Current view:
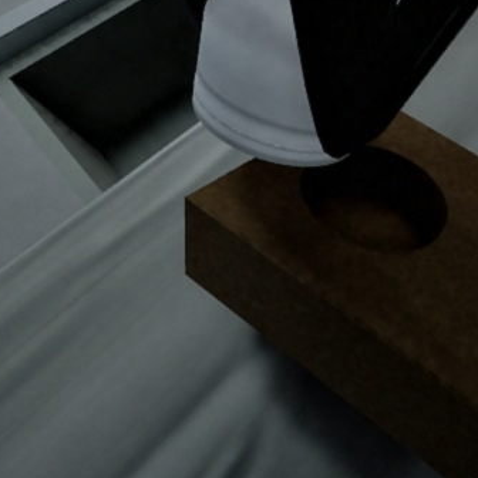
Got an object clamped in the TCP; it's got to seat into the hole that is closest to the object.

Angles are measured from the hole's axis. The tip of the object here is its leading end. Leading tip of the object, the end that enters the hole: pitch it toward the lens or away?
Away
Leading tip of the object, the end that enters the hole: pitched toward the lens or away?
Toward the lens
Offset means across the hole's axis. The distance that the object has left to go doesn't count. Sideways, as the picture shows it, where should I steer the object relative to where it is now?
Further right
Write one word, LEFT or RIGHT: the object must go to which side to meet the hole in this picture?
RIGHT
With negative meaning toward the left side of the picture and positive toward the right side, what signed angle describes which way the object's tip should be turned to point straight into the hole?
+5°
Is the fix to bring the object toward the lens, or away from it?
Away from the lens, 3.1 mm.
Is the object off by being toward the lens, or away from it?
Toward the lens, 3.1 mm.
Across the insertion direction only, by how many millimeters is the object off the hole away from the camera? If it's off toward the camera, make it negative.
-3.1 mm
